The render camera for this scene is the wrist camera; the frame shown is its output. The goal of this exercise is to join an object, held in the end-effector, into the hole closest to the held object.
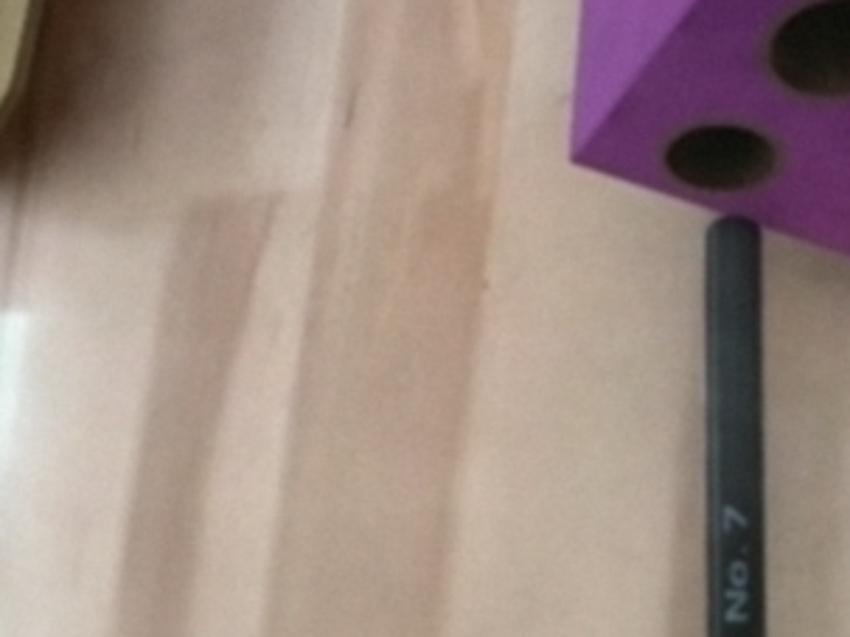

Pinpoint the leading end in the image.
(732, 216)

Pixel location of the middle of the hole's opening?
(720, 159)

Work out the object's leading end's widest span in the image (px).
57 px

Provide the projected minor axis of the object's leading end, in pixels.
20 px

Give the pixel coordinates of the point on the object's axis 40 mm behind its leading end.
(735, 551)

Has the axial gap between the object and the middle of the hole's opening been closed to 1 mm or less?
no

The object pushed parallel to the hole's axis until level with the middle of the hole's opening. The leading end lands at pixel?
(734, 173)

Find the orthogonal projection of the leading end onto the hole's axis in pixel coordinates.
(717, 203)

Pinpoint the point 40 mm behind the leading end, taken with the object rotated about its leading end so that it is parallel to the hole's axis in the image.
(711, 548)

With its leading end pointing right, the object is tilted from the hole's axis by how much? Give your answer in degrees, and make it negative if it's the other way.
-4.3

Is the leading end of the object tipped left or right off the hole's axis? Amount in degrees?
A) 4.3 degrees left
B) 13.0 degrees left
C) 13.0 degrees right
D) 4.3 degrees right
A

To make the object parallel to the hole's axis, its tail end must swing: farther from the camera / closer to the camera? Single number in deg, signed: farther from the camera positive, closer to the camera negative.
-9.0

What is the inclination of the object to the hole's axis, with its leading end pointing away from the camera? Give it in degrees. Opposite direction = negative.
-9.0

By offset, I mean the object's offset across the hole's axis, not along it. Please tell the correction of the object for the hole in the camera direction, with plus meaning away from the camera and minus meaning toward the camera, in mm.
-2.8 mm

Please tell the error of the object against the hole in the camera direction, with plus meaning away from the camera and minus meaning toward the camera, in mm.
+2.8 mm
